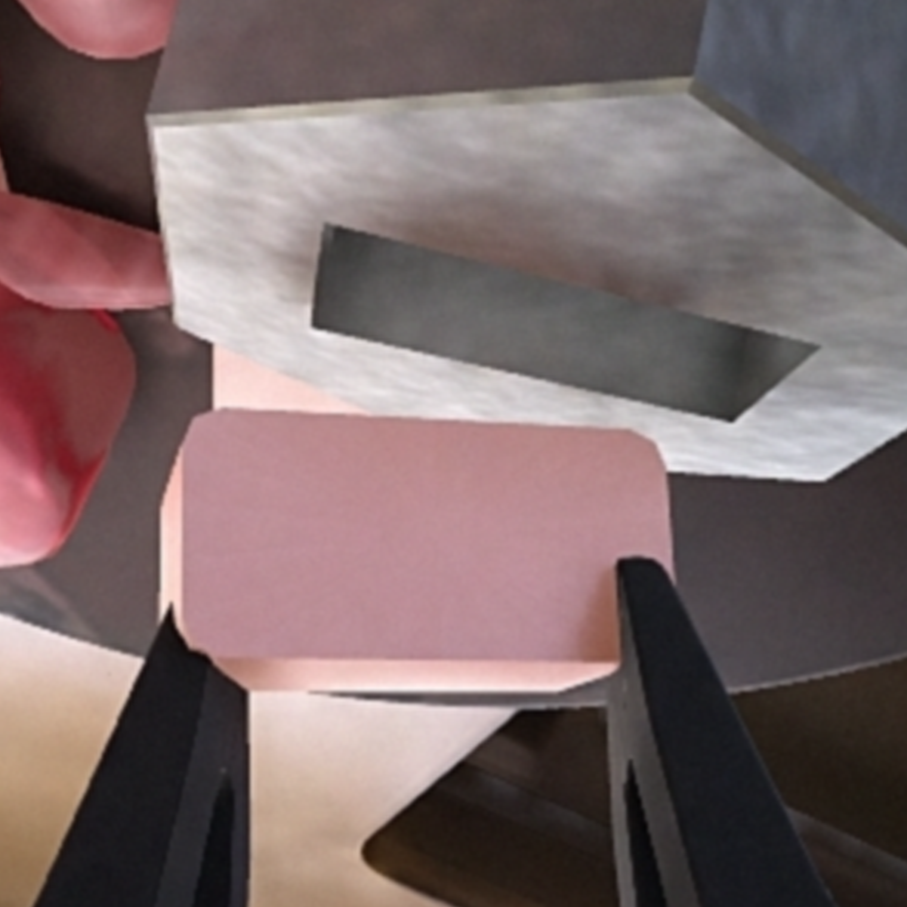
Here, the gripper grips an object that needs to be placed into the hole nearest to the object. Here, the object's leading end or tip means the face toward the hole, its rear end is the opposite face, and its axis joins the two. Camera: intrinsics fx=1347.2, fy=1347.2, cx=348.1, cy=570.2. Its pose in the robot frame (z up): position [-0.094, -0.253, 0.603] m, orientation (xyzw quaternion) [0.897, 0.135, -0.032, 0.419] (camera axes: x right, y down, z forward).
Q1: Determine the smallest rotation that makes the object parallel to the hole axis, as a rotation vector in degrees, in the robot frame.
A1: [1, -12, -7]

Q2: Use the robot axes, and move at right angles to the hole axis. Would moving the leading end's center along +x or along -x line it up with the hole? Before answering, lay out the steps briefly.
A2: Move right ≈ 9.8 mm, along [0.99, 0.13, 0.03]
Move farther from the camera ≈ -2.9 mm, along [0.13, -0.87, -0.47]
x: 9.8 × 0.99 + -2.9 × 0.13 = 9.3 mm
Answer: +x

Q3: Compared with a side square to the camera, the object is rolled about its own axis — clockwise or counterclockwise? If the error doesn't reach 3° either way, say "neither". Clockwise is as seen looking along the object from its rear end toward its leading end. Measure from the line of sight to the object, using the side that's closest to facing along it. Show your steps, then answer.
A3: Across its leading end, its midline runs from (176, 445) to (608, 464)
Square to the camera, that would run from (179, 462) to (624, 448)
So it's rolled about 15° clockwise
Answer: clockwise

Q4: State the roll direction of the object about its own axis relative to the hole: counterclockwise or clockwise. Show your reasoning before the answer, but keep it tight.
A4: Across its leading end, its midline runs from (176, 445) to (608, 464)
Matched to the hole, that would run from (176, 454) to (618, 455)
So it's rolled about 8° clockwise
Answer: clockwise

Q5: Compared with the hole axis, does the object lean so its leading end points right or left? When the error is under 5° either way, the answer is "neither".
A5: left

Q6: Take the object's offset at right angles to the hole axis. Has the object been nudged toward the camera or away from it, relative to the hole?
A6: Away from it

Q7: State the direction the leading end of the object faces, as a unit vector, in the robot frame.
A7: [-0.27, 0.44, -0.86]

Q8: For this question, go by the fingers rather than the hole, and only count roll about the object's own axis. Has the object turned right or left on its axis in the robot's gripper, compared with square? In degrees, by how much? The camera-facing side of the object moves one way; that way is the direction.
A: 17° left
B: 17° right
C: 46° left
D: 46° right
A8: B
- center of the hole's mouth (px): (544, 334)
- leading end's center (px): (400, 455)
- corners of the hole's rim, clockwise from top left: (322, 221), (825, 343), (727, 427), (309, 327)
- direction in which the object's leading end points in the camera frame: [-0.02, -0.98, 0.20]
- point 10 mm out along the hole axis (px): (522, 445)
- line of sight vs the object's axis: 73°
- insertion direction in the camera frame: [0.22, -0.95, 0.21]
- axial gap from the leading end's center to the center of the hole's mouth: 12.1 mm
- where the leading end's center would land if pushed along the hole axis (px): (429, 325)
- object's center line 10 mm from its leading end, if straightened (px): (375, 567)
